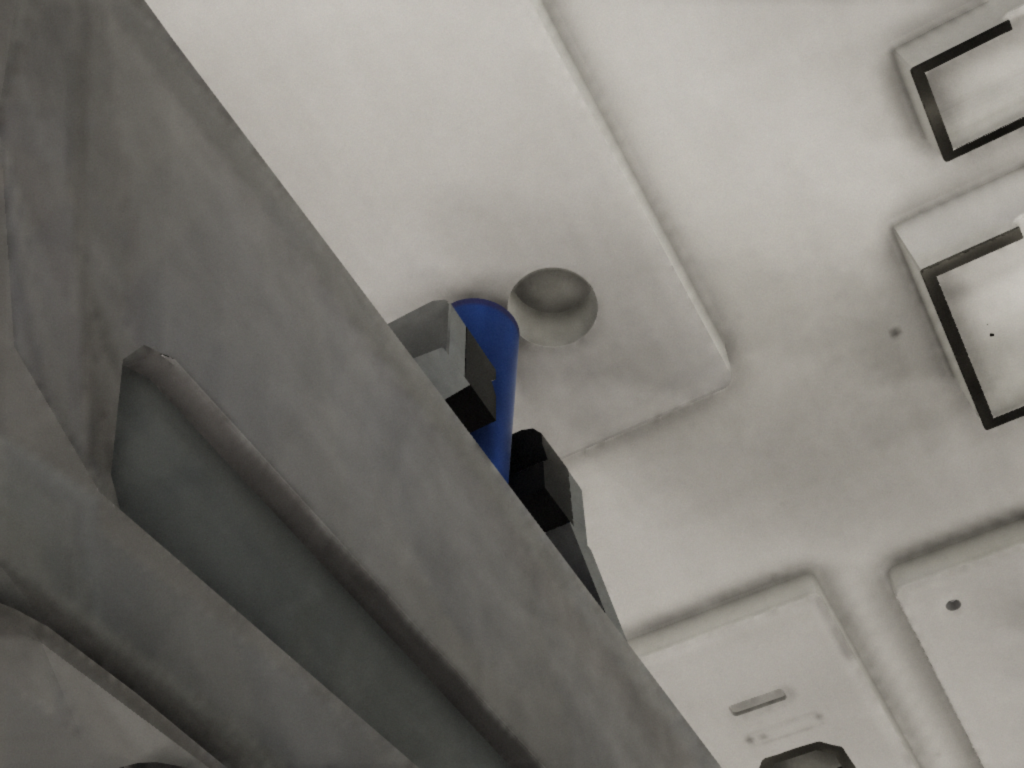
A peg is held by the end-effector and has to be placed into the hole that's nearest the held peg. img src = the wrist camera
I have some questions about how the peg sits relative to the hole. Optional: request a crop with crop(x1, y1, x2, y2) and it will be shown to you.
crop(310, 120, 690, 500)
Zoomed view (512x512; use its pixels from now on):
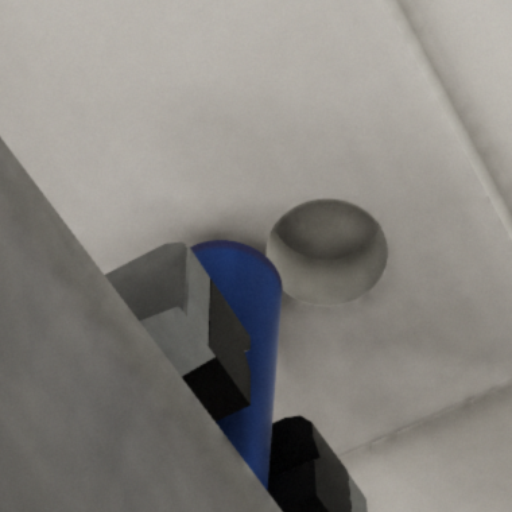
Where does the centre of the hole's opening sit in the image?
[326, 254]
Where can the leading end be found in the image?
[224, 285]
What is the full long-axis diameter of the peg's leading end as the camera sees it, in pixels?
117 px
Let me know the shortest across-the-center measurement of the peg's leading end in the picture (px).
92 px
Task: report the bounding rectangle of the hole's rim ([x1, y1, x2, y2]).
[267, 200, 387, 305]
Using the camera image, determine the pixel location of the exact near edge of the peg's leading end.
[225, 237]
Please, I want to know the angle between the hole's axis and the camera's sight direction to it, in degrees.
28.4°
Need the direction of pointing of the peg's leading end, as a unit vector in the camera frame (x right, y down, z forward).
[0.05, -0.64, 0.77]
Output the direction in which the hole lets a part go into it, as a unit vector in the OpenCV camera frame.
[0.03, -0.53, 0.84]
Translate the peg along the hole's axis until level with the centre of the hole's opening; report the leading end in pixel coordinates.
[226, 271]
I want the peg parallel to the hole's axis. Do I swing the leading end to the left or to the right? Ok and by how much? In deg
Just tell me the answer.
Left, 1.0°
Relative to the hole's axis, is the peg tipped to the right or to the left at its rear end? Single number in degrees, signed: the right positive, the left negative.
-1.0
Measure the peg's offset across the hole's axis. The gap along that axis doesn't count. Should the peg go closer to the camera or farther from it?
Closer
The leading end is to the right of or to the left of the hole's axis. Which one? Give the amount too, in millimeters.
Left, 14.0 mm
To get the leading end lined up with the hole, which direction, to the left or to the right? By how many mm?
Right, 14.0 mm
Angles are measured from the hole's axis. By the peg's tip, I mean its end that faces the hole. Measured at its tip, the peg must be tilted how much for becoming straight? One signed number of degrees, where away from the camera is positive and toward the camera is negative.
+7.6°
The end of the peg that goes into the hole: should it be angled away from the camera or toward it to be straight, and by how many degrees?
Away from the camera, 7.6°
